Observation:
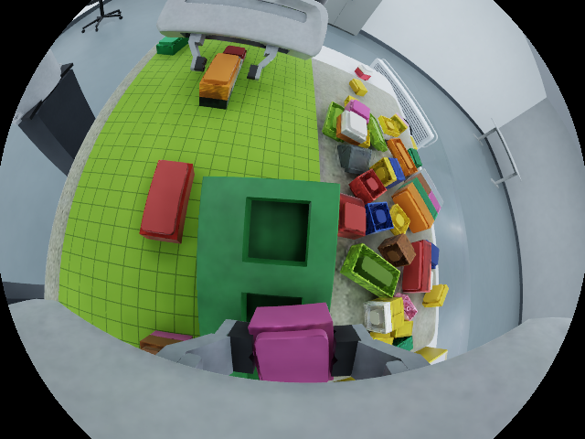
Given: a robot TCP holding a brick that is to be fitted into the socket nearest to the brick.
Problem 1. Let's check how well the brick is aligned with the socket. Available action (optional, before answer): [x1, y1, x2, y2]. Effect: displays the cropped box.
[210, 210, 370, 370]
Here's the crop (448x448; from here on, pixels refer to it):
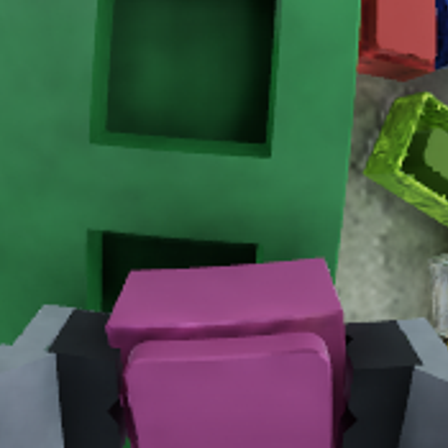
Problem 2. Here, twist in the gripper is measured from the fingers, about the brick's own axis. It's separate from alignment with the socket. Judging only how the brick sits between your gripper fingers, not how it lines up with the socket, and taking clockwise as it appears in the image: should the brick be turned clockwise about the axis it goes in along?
Yes
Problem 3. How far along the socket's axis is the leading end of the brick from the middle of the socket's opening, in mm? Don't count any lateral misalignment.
11 mm
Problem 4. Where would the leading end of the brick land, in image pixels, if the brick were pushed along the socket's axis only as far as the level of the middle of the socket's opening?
(234, 318)
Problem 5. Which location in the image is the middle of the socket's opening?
(170, 315)
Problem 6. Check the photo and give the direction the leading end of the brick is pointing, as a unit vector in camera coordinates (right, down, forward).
[0.01, 0.00, 1.00]
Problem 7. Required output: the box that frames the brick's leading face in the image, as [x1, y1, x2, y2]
[129, 256, 329, 418]
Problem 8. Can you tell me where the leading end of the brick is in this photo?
(234, 346)
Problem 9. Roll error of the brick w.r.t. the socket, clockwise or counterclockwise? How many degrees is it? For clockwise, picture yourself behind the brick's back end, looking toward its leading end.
9° counterclockwise
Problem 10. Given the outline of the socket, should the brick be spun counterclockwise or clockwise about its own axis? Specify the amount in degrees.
9° clockwise
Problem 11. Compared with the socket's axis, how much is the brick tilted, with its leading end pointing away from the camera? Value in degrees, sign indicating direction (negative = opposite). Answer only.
-2
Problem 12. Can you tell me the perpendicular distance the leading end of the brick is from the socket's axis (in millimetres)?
12
